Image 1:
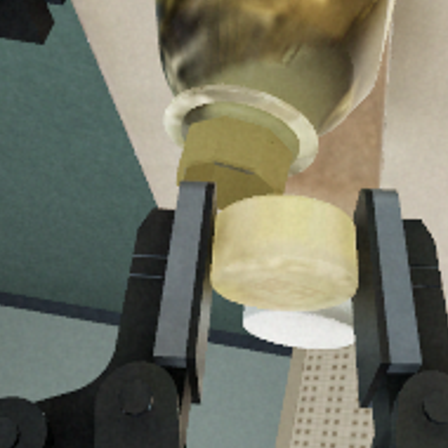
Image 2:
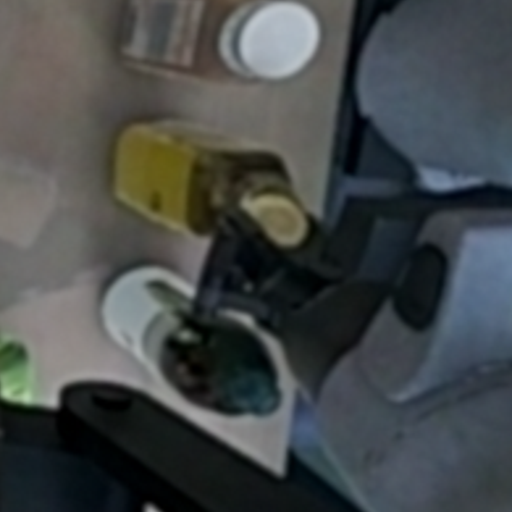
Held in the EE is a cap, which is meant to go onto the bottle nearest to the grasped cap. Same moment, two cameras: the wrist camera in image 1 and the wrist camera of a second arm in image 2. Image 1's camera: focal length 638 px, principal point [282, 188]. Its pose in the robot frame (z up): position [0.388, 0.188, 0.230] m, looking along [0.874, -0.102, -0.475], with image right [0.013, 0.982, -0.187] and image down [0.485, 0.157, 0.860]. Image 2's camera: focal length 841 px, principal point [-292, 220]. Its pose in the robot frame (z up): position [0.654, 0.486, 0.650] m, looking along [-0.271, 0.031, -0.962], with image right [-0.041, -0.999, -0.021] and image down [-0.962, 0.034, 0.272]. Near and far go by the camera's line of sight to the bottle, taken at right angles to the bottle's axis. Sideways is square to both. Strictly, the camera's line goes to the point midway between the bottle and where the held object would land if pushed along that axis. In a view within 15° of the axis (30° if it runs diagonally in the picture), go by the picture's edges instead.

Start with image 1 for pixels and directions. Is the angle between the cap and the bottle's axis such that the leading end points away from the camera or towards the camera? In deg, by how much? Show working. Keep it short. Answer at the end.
If it were straight, the cap would be seen about 65° from end-on
It's seen about 64° from end-on
Its tail end leans 65 - 64 = 1° towards the camera, so its leading end points away from the camera
Answer: away, 1°

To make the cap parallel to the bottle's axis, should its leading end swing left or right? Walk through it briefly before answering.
Leading end at [283, 226]
10 mm back along its center line: [282, 270]
If it were straight, that would be at [274, 269]
The difference has a component of 7.3 px right
At about 4.91 px/mm, that's 7.3 / 4.91 = 1.5 mm
Its tail end leans asin(1.5 / 10) = 9° that way, so its leading end points left
Answer: right

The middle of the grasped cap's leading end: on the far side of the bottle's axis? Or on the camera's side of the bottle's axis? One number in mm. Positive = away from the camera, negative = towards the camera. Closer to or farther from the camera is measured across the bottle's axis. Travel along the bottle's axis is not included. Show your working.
Image 1: leading end at [283, 226], bottle at [228, 188]
Image 2: leading end at [267, 219], bottle at [284, 215]
Let g be the gap along the axis, d the offset away from image 1's camera, and s the offset to the right in image 1
s ≈ 13.4 mm
In image 1 it looks 4.7 mm out along the axis: 0.89 g + 0.46 d - 0.02 s = 4.7
In image 2 it looks 5.7 mm across the axis (down is positive): -0.96 d + 0.26 s = 5.7
Solving: g = 6.8 mm, d = -2.3 mm
Answer: -2.3

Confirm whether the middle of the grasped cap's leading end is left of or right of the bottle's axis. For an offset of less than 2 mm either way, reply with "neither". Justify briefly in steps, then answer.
Leading end at [283, 226], bottle at [228, 188]
Gap along the axis ≈ 6.8 mm
Pushed straight on, it lands at [289, 198]
Its miss has a component of 61.6 px right
Scale that way ≈ 4.61 px/mm
Offset = 61.6 / 4.61 = 13.4 mm
Answer: right
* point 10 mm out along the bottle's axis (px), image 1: [217, 229]
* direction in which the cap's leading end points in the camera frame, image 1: [0.04, -0.87, 0.49]
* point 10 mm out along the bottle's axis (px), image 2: [295, 219]
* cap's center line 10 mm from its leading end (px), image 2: [275, 224]
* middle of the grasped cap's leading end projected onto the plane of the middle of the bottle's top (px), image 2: [260, 216]
